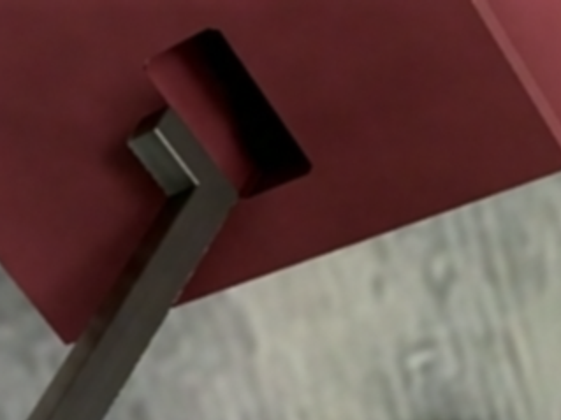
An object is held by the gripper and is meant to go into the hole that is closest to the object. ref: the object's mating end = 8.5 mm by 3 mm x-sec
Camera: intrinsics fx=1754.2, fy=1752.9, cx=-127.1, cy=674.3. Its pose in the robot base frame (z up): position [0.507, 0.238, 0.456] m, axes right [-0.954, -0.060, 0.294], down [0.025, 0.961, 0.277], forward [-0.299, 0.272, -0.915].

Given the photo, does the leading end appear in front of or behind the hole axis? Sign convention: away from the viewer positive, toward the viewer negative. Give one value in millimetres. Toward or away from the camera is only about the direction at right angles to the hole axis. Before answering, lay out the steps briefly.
Leading end at (192, 155), hole at (227, 117)
Gap along the axis ≈ 0.4 mm
Pushed straight in, it lands at (194, 152)
Its miss has a component of 47.4 px away from the viewer
Scale that way ≈ 11.23 px/mm
Offset = 47.4 / 11.23 = 4.2 mm
Answer: 4.2
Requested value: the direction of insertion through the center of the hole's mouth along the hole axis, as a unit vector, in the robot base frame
[-0.62, -0.62, -0.48]
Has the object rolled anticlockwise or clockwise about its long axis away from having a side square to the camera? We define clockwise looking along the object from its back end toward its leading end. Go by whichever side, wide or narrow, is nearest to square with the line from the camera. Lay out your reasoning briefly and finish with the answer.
Across its leading end, its midline runs from (156, 109) to (226, 201)
Square to the camera, that would run from (141, 123) to (243, 188)
So it's rolled about 26° clockwise
Answer: clockwise
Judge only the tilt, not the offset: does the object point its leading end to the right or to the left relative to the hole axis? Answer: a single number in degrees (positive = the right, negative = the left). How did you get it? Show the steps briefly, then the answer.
Leading end at (192, 155)
20 mm back along its center line: (70, 346)
If it were straight, that would be at (68, 344)
The difference has a component of 3.0 px to the right
At about 15.37 px/mm, that's 3.0 / 15.37 = 0.2 mm
Its back end leans asin(0.2 / 20) = 1° that way, so its leading end points to the left
Answer: -1
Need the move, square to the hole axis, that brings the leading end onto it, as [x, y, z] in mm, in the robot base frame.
[-0.4, -2.3, 3.5]
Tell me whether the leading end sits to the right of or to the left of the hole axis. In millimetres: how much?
0.6 mm left
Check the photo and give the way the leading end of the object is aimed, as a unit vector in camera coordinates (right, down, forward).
[0.48, -0.75, 0.45]
